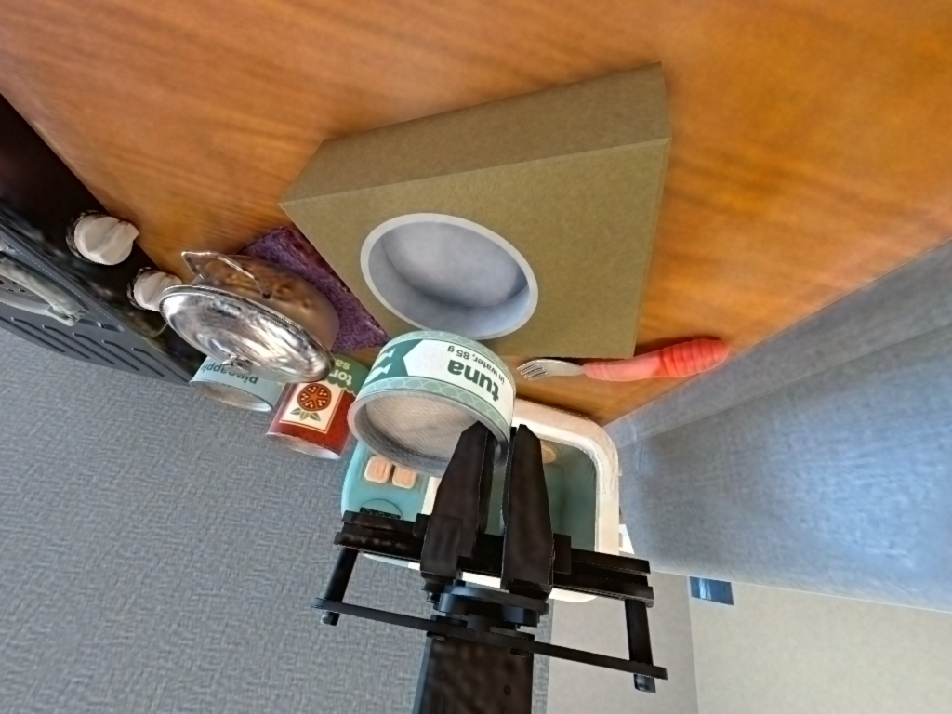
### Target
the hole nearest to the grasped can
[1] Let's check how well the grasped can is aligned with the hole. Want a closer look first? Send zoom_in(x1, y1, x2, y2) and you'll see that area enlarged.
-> zoom_in(260, 180, 600, 520)
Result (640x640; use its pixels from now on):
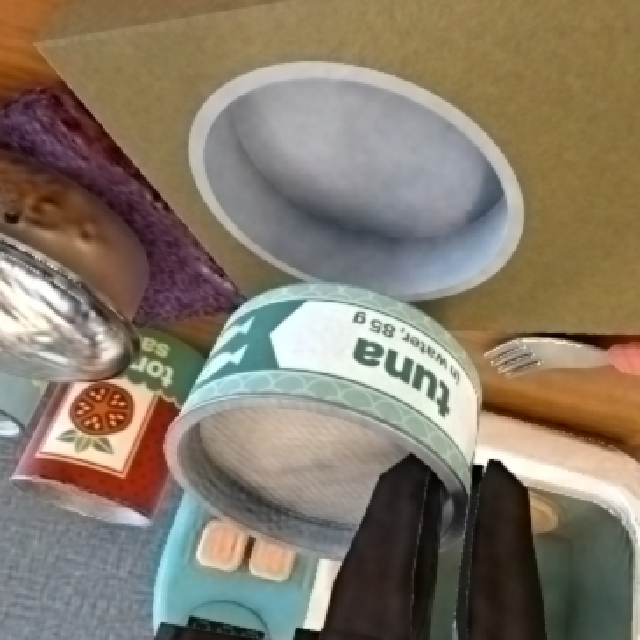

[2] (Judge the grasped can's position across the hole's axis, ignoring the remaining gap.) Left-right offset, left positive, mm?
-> -9.6 mm

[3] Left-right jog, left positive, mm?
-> 9.6 mm

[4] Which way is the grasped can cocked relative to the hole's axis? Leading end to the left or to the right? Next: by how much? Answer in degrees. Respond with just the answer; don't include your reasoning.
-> Right, 2°

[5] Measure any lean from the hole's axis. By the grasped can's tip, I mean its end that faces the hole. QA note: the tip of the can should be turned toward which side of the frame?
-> Left

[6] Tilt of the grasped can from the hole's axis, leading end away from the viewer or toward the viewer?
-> Away

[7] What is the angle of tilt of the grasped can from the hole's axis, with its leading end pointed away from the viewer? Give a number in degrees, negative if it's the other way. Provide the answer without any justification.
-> 13

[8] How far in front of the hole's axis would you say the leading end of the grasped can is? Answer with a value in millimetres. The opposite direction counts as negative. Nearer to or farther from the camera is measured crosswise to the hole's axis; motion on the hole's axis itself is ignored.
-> -29.2

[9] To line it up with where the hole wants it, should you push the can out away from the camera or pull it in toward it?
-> Pull in

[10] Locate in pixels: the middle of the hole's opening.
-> (355, 206)

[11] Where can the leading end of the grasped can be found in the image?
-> (350, 379)

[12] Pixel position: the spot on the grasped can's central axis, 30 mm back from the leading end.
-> (317, 487)

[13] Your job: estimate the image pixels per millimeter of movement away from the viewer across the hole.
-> 2.8

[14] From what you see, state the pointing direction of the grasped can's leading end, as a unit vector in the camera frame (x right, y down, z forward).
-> [0.18, -0.72, 0.67]

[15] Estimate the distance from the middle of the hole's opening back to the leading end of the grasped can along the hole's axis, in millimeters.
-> 27.8 mm

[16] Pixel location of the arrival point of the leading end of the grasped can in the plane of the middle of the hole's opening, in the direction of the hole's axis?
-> (374, 285)

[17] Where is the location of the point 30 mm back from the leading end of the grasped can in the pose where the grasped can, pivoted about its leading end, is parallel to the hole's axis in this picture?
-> (318, 500)

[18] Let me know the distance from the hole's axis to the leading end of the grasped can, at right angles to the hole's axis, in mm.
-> 30.8 mm
